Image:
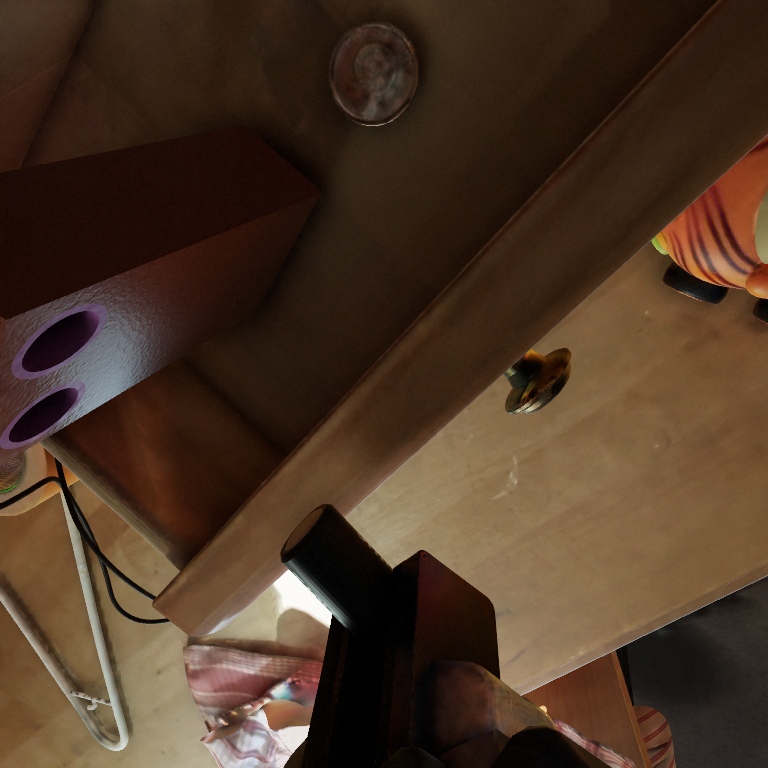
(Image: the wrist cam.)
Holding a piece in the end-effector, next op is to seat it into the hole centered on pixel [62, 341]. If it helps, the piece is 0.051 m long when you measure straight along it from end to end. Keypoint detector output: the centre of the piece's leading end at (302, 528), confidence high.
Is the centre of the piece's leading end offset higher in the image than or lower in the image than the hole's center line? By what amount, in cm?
higher, 0.4 cm

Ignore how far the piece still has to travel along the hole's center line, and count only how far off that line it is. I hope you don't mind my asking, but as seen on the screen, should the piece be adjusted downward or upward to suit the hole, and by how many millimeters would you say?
Downward, 4 mm

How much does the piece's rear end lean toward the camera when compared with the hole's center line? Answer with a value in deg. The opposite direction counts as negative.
-11

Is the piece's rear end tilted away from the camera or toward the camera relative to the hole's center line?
away

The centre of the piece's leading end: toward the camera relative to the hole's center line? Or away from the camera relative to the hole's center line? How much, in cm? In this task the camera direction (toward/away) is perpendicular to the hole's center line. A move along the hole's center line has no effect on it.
away, 0.7 cm
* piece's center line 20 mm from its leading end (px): (374, 598)
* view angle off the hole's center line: 65 degrees
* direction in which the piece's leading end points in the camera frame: [-0.68, -0.72, -0.14]
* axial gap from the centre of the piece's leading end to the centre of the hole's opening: 5.5 cm
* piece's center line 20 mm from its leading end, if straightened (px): (381, 598)
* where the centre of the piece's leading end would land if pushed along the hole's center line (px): (91, 339)
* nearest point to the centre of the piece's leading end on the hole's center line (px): (288, 544)
